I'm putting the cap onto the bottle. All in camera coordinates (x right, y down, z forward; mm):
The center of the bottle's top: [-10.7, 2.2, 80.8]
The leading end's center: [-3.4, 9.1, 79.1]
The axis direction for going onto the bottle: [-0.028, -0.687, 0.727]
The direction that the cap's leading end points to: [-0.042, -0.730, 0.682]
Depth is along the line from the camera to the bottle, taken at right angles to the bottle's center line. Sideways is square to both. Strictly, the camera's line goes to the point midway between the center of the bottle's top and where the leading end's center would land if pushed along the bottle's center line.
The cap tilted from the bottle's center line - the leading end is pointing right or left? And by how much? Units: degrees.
Left, 1 degree
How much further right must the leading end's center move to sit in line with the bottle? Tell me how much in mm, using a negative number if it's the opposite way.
-7.5
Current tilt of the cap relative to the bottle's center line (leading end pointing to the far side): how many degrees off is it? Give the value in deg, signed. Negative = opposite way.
-3
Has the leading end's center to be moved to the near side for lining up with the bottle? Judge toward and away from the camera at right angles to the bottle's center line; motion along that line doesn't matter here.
Yes
